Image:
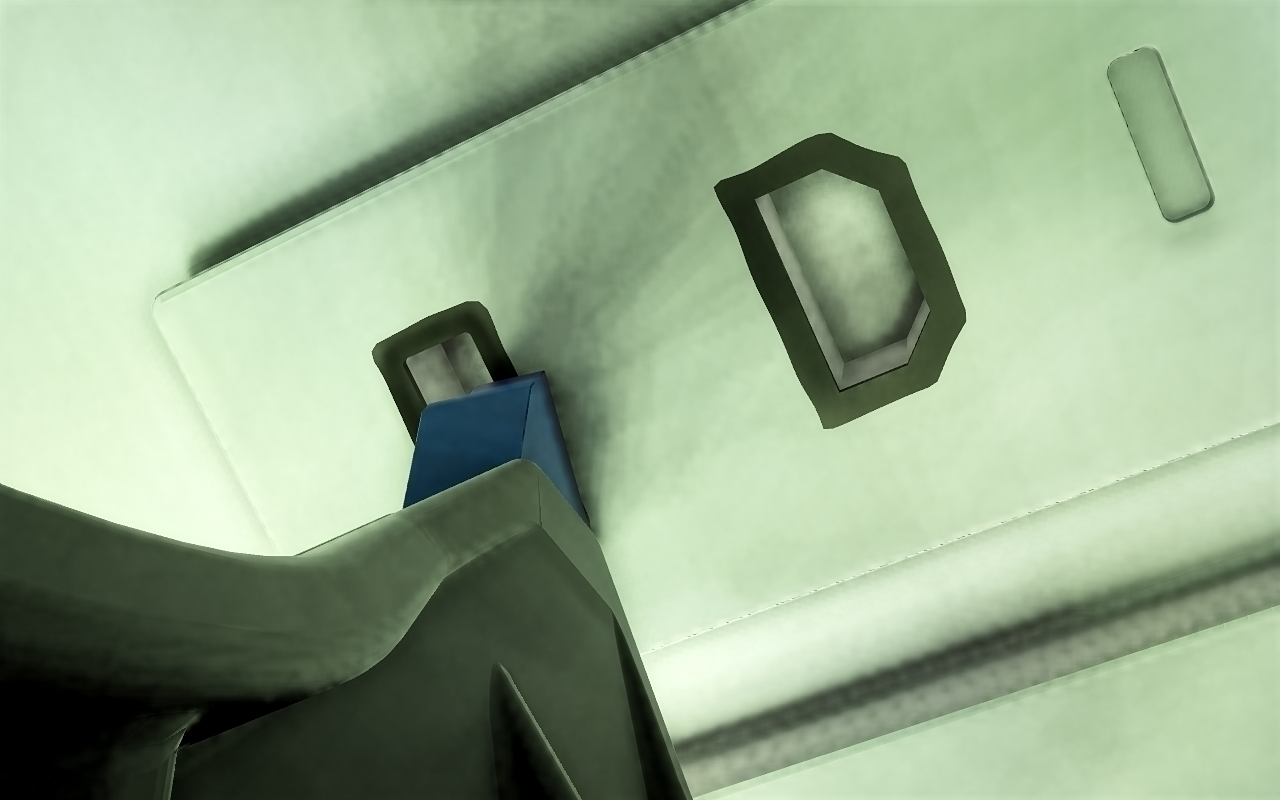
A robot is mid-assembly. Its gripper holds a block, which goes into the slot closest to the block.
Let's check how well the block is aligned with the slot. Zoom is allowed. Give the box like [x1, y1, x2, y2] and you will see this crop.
[330, 300, 760, 730]
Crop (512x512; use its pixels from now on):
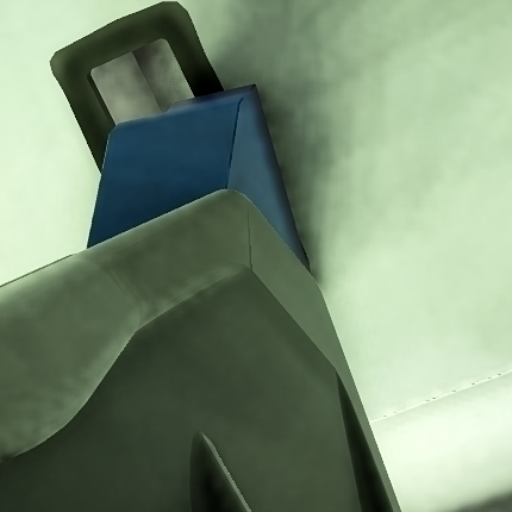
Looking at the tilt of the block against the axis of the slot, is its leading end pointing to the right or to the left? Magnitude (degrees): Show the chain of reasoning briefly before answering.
Leading end at [247, 205]
10 mm back along its center line: [221, 250]
If it were straight, that would be at [211, 247]
The difference has a component of 9.1 px to the right
At about 13.58 px/mm, that's 9.1 / 13.58 = 0.7 mm
Its back end leans asin(0.7 / 10) = 4° that way, so its leading end points to the left
Answer: 4° left
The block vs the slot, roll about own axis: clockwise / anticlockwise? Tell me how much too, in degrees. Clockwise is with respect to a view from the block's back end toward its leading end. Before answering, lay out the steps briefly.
Across its leading end, its midline runs from [206, 214] to [287, 197]
Matched to the slot, that would run from [209, 221] to [284, 189]
So it's rolled about 11° clockwise
Answer: 11° clockwise
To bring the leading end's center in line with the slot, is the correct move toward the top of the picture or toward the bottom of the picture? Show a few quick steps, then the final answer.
Leading end at [247, 205], slot at [179, 166]
Gap along the axis ≈ 0.9 mm
Pushed straight in, it lands at [250, 202]
Its miss has a component of 32.6 px toward the bottom of the picture
Scale that way ≈ 12.3 px/mm
Offset = 32.6 / 12.3 = 2.7 mm
Answer: Up
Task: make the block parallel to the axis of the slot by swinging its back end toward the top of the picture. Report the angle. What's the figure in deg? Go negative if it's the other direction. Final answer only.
1
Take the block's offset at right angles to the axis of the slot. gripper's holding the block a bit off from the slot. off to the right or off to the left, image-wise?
to the right
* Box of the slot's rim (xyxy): [83, 35, 275, 292]
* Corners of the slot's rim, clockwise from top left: [83, 72], [166, 35], [275, 259], [192, 292]
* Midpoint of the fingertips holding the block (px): [183, 272]
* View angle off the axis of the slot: 24°
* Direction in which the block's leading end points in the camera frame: [0.11, -0.27, 0.96]
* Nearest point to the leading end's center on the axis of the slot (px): [176, 169]
